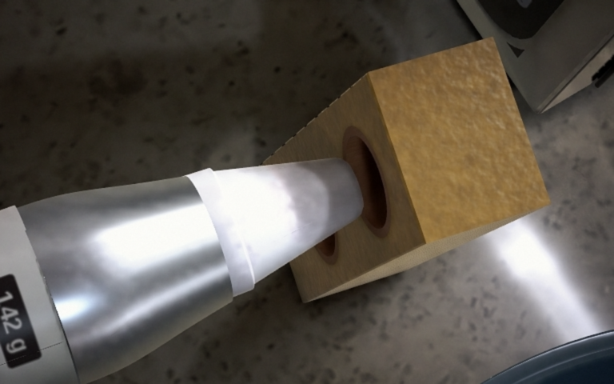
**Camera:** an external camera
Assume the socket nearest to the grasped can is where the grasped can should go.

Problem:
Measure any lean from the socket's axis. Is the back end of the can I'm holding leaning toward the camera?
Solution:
No.

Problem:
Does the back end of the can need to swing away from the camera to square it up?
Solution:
No

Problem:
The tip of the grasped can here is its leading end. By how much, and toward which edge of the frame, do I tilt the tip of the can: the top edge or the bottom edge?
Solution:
2° toward the bottom edge

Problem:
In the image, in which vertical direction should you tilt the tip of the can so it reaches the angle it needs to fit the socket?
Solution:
Down
